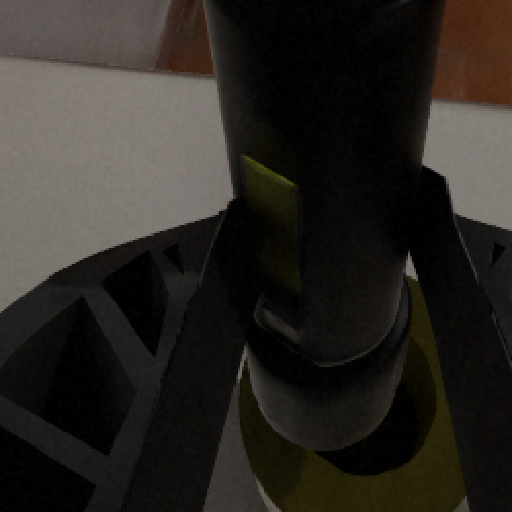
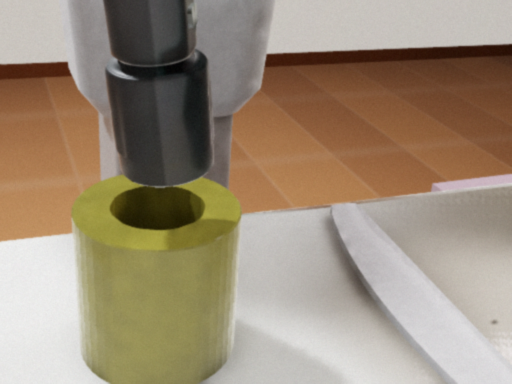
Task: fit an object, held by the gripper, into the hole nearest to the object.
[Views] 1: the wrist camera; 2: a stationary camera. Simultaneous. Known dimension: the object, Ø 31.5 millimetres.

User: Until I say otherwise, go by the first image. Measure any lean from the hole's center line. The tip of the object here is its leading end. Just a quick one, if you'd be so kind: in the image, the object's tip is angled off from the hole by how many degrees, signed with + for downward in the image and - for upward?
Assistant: +7°

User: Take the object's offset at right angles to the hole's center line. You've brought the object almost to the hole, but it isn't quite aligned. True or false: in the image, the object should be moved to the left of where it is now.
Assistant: False
